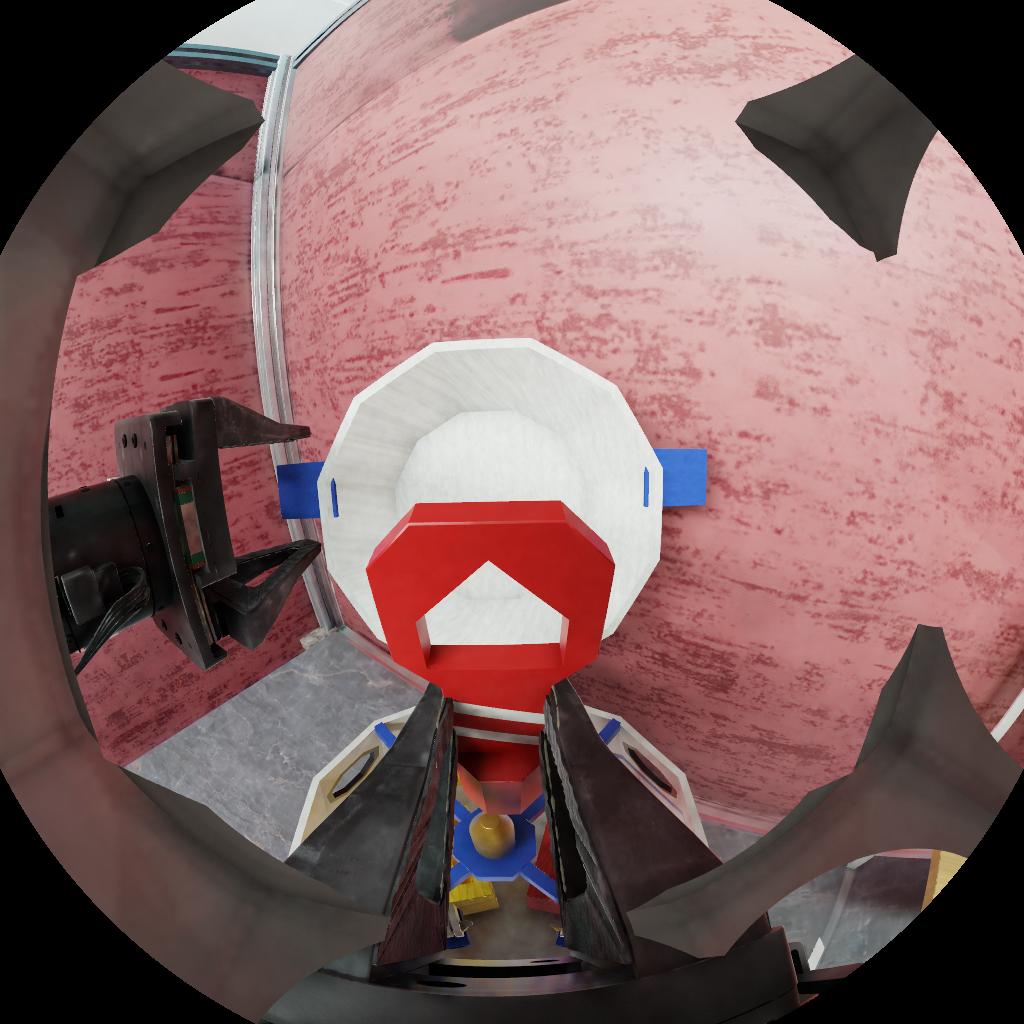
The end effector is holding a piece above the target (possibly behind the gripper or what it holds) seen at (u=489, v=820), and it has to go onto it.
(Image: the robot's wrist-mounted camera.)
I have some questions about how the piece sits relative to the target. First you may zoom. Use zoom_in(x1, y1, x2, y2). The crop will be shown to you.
zoom_in(450, 740, 580, 870)
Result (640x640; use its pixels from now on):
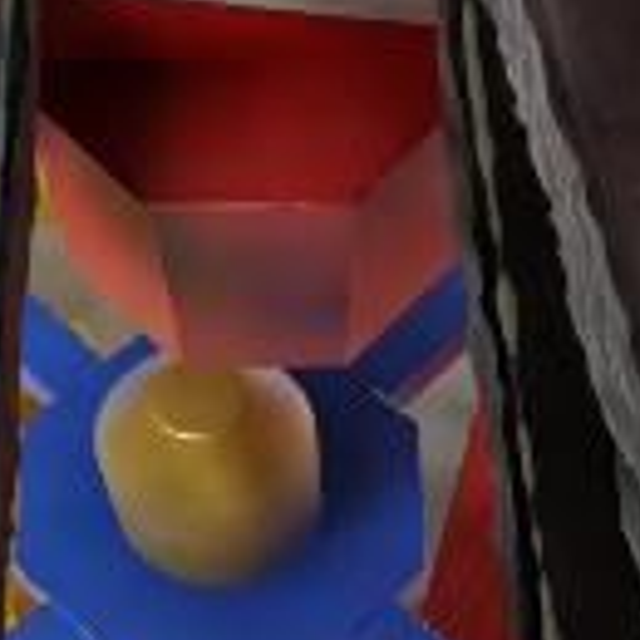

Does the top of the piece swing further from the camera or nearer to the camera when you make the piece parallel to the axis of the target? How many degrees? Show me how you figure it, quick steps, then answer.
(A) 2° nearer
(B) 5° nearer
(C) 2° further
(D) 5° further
If it were straight, the piece would be seen about 27° from end-on
It's seen about 22° from end-on
Its top leans 27 - 22 = 5° nearer to the camera, so its leading end points further from the camera
Answer: D

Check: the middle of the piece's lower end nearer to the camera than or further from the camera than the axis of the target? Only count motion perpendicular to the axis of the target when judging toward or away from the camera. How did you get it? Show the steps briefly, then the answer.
Leading end at (262, 203), target at (196, 398)
Gap along the axis ≈ 16.1 mm
Pushed straight on, it lands at (272, 290)
Its miss has a component of 97.5 px further from the camera
Scale that way ≈ 11.29 px/mm
Offset = 97.5 / 11.29 = 8.6 mm
Answer: Further

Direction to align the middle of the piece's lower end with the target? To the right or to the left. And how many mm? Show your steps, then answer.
Leading end at (262, 203), target at (196, 398)
Gap along the axis ≈ 16.1 mm
Pushed straight on, it lands at (272, 290)
Its miss has a component of 91.6 px to the right
Scale that way ≈ 13.41 px/mm
Offset = 91.6 / 13.41 = 6.8 mm
Answer: Left, 6.8 mm

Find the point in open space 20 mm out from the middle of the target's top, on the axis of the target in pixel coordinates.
(175, 297)

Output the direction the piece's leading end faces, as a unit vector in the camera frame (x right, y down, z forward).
[0.01, 0.87, 0.49]
